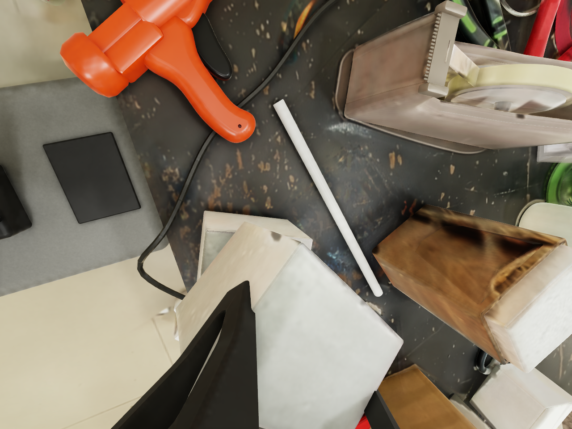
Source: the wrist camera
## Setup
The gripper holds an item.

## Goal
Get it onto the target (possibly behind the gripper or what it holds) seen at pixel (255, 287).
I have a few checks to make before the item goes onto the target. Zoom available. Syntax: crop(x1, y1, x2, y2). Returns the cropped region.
crop(50, 89, 390, 429)
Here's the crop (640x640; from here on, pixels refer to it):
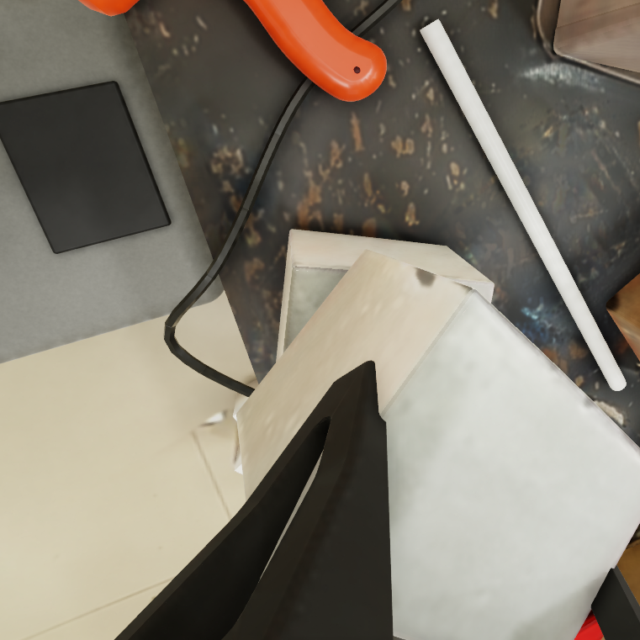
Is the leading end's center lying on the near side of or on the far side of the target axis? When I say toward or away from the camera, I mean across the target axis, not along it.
near side
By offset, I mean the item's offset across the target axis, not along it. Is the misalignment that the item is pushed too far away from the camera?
No
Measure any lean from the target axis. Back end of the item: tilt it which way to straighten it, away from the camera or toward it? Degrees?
Away from the camera, 5°
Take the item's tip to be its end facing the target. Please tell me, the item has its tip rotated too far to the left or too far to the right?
Too far to the left.
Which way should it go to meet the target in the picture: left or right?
Right
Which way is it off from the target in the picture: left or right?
Left
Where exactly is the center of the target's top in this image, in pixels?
(386, 372)
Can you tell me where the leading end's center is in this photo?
(389, 387)
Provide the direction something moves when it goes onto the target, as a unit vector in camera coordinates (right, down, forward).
[-0.29, -0.23, 0.93]
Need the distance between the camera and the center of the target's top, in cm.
21.1 cm
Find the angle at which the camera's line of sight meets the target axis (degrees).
30
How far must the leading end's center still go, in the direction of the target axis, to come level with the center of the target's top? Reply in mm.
16 mm
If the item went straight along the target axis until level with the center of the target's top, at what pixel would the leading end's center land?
(381, 366)
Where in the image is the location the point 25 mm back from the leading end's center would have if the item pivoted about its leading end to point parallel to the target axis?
(403, 426)
